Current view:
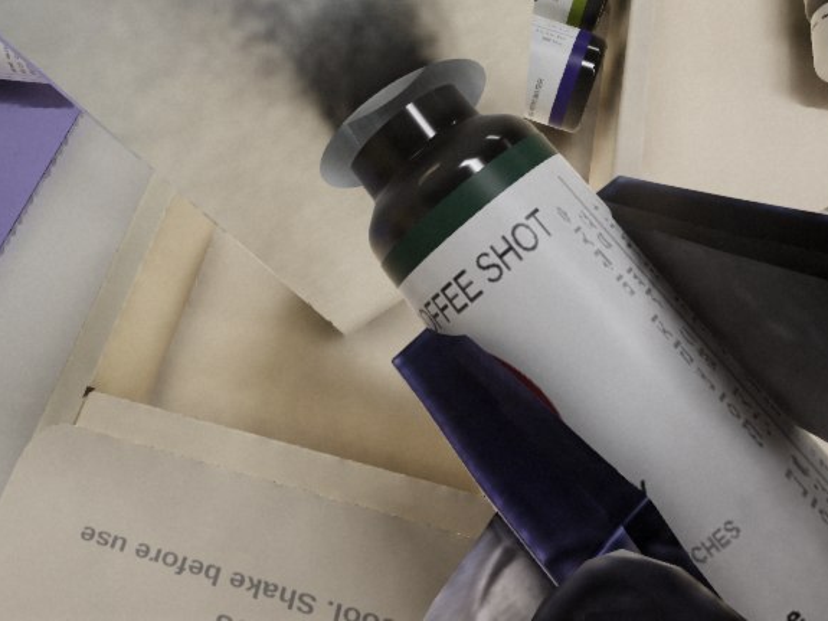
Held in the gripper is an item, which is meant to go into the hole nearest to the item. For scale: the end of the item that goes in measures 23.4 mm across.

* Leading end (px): (405, 129)
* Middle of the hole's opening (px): (406, 126)
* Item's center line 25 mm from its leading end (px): (546, 303)
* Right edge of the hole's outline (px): (485, 71)
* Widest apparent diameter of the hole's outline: 195 px
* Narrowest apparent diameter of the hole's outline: 79 px
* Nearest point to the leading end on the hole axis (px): (413, 137)
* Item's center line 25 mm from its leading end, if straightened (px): (532, 313)
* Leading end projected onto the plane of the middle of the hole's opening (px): (397, 119)
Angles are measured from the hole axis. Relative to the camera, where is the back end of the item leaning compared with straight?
Away from the camera
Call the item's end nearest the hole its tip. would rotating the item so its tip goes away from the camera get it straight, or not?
yes
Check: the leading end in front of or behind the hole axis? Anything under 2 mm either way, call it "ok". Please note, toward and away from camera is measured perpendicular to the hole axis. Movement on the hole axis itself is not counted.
In front
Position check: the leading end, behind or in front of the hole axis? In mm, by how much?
3.4 mm in front
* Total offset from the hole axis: 3.4 mm
